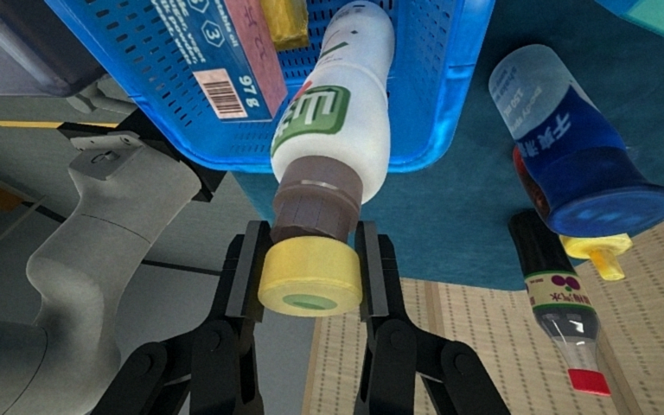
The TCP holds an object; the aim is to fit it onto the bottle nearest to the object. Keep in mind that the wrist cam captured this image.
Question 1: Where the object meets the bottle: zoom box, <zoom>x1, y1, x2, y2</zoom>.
<zoom>250, 180, 400, 330</zoom>
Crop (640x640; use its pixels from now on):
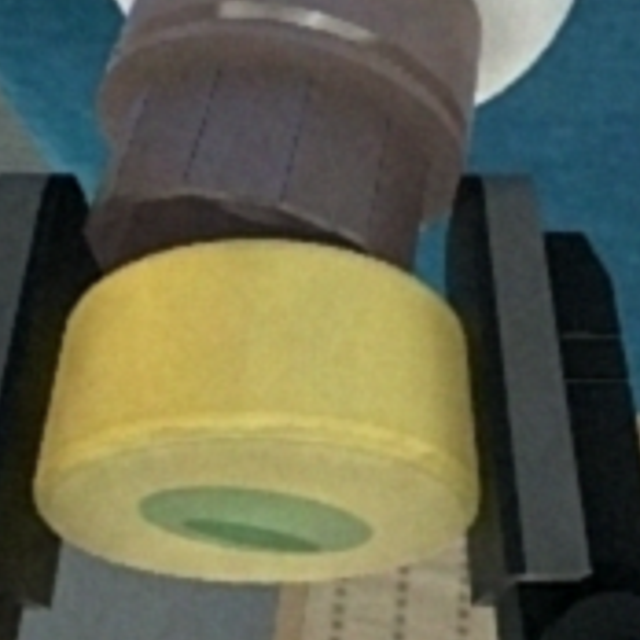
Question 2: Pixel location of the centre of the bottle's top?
(246,275)
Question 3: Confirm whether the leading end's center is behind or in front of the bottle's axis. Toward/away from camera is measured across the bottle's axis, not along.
behind
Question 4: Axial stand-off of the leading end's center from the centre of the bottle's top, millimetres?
5 mm
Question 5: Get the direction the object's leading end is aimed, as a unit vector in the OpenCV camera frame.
[-0.01, -0.76, 0.65]
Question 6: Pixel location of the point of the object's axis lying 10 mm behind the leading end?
(263,437)
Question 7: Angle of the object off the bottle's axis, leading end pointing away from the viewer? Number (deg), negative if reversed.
+8
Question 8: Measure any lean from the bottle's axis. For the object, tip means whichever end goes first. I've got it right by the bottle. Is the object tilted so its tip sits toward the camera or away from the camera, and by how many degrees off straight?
Tip away from the camera, 8°
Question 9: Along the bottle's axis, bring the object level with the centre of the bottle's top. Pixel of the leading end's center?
(279,294)
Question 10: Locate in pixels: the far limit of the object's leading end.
(250,423)
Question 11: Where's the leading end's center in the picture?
(268,342)
